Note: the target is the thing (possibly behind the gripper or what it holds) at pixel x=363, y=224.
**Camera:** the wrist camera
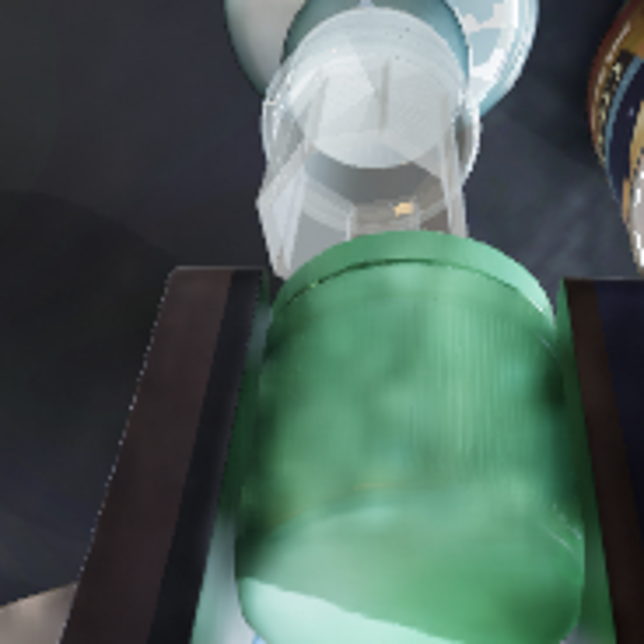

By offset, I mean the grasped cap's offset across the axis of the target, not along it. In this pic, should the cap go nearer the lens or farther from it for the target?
Nearer

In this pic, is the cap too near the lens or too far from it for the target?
Too far

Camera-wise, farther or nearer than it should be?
Farther

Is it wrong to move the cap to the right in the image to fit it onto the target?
Yes

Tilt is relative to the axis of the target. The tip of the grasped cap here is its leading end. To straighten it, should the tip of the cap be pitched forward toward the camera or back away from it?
The tip should be pitched back away from the camera.

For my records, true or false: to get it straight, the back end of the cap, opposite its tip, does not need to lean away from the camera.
True

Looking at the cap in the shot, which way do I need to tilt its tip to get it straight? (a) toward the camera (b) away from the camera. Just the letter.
b
